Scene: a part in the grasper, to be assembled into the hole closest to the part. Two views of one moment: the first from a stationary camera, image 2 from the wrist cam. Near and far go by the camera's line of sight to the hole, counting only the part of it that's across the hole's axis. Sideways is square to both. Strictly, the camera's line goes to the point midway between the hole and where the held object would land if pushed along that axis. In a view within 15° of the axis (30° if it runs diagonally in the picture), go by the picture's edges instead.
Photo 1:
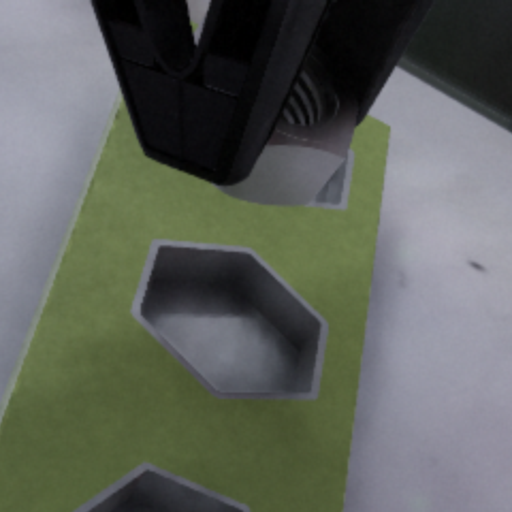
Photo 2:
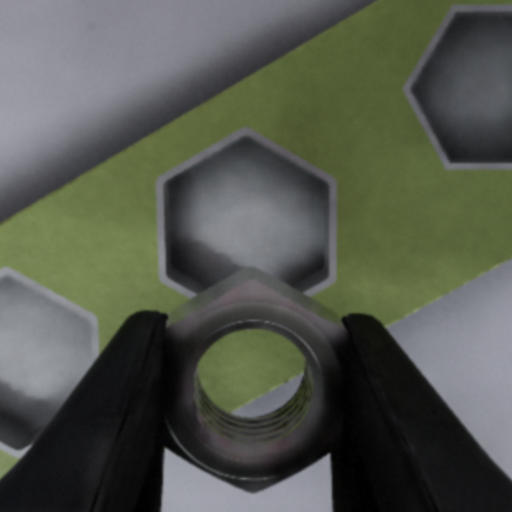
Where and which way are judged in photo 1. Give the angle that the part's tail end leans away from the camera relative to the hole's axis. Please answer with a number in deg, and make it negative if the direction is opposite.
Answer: -2
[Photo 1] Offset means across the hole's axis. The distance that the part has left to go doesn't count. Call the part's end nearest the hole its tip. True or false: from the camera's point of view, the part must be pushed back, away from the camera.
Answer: False
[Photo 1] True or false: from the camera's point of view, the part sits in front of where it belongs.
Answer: False
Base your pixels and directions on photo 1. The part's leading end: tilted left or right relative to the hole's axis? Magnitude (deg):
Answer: 4 degrees left
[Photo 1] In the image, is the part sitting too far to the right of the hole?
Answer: No
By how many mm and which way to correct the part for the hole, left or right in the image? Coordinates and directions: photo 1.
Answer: 12.9 mm right
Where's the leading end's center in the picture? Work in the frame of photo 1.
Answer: (238, 139)
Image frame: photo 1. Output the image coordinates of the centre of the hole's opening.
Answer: (234, 318)
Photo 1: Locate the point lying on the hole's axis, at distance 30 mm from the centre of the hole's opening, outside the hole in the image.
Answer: (331, 171)
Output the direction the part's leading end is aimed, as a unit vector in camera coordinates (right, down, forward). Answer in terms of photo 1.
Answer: [-0.48, 0.47, 0.74]
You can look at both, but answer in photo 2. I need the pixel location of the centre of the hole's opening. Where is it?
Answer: (247, 230)
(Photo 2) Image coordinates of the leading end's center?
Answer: (251, 361)
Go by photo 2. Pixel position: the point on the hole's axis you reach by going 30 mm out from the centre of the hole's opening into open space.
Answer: (246, 277)
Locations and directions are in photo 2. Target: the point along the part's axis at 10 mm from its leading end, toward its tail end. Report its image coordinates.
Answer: (252, 385)
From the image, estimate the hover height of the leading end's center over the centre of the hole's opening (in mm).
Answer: 23.9
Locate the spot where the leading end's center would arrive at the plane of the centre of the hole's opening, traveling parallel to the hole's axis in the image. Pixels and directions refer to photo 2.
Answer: (250, 308)
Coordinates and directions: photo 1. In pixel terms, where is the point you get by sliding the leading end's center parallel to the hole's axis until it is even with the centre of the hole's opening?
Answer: (169, 258)
